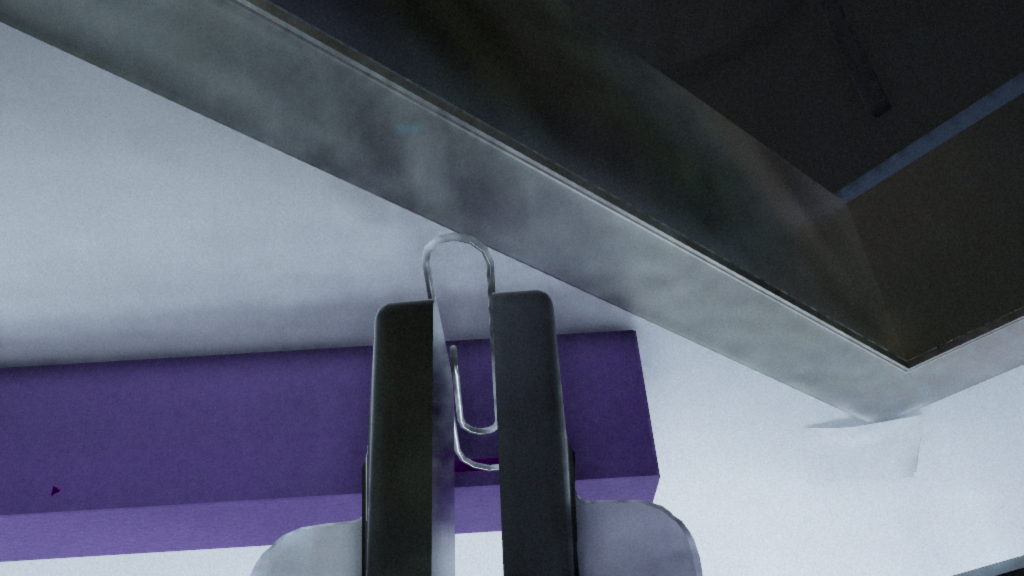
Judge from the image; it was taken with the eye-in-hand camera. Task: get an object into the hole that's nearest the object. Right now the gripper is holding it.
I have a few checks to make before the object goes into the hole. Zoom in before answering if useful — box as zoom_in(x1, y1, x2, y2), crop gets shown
zoom_in(340, 310, 560, 530)
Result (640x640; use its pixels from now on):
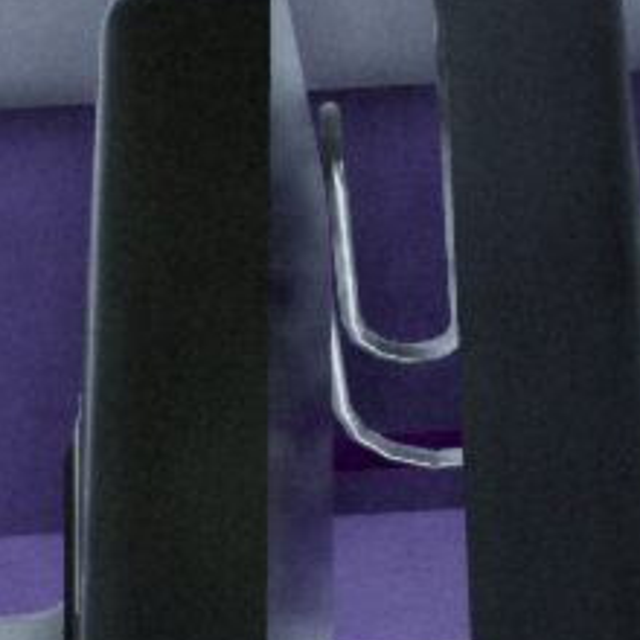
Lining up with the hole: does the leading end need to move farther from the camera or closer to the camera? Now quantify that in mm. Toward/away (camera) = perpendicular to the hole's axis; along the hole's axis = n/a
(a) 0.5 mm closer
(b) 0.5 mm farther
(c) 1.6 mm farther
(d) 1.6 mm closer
c
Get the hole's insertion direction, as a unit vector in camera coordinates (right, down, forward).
[0.03, 0.58, 0.81]
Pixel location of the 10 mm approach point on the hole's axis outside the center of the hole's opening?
(378, 369)
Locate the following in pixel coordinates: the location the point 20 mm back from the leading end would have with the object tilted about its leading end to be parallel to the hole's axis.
(410, 290)
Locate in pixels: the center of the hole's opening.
(391, 451)
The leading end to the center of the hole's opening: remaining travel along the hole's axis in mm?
1.0 mm
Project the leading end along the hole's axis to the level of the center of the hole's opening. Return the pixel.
(434, 472)
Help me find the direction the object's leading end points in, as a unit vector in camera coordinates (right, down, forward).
[0.04, 0.73, 0.68]
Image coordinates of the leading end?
(433, 465)
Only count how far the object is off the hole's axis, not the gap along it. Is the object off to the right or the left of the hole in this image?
The right
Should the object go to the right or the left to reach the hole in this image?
The left
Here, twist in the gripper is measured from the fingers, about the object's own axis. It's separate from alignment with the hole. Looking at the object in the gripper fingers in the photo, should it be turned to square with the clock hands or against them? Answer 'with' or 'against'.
against
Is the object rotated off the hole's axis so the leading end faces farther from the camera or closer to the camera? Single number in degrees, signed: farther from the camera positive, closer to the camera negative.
-11.4
